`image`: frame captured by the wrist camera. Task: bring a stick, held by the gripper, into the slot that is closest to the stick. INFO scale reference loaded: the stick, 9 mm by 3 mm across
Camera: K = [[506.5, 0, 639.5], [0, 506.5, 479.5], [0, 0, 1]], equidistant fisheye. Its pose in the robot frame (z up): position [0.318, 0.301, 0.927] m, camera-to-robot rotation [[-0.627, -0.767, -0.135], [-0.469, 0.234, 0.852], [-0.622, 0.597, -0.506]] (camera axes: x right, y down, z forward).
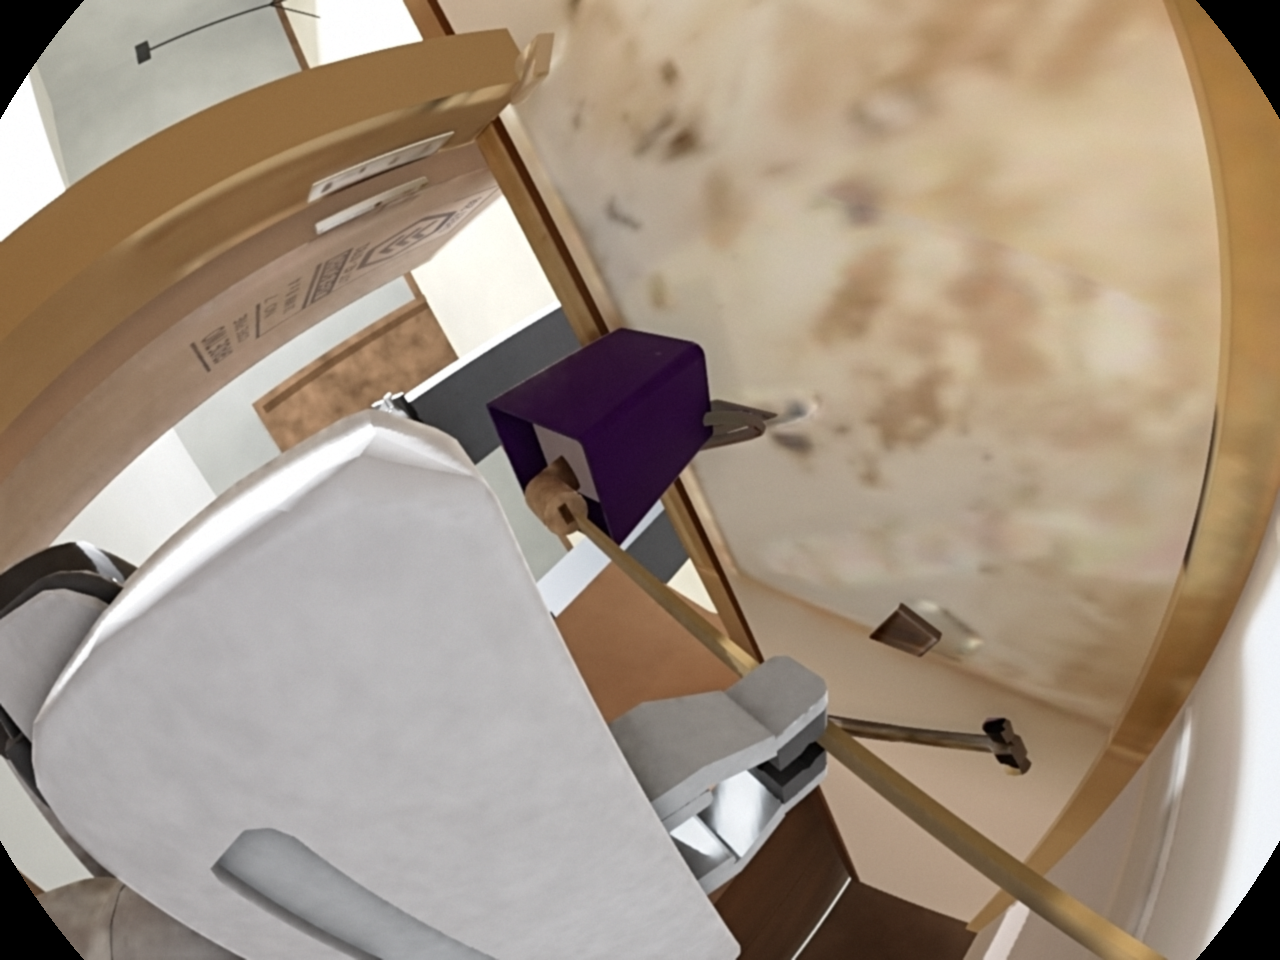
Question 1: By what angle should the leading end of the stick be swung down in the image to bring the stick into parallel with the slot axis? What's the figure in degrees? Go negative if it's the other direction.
+1
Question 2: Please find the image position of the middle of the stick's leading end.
(580, 522)
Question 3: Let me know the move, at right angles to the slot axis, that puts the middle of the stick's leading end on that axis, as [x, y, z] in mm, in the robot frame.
[2.0, -0.1, 2.2]
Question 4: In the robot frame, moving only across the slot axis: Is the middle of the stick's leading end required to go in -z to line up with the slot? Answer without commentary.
No
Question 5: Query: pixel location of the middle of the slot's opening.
(566, 513)
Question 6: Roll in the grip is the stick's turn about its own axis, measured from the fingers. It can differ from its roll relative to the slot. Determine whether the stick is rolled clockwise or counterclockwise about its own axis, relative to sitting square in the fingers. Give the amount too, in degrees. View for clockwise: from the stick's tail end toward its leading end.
1° counterclockwise
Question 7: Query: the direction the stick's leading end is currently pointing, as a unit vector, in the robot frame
[0.38, 0.88, -0.30]
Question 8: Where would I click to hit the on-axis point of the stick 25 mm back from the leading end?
(602, 541)
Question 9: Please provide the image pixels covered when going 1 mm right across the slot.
2.0
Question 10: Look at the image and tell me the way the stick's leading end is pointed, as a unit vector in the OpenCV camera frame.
[-0.47, -0.26, 0.84]
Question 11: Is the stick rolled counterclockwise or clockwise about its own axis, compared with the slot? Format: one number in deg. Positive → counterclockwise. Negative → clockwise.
-8
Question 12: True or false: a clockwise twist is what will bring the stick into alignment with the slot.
False
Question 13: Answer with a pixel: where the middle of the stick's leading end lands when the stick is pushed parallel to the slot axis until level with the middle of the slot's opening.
(571, 514)
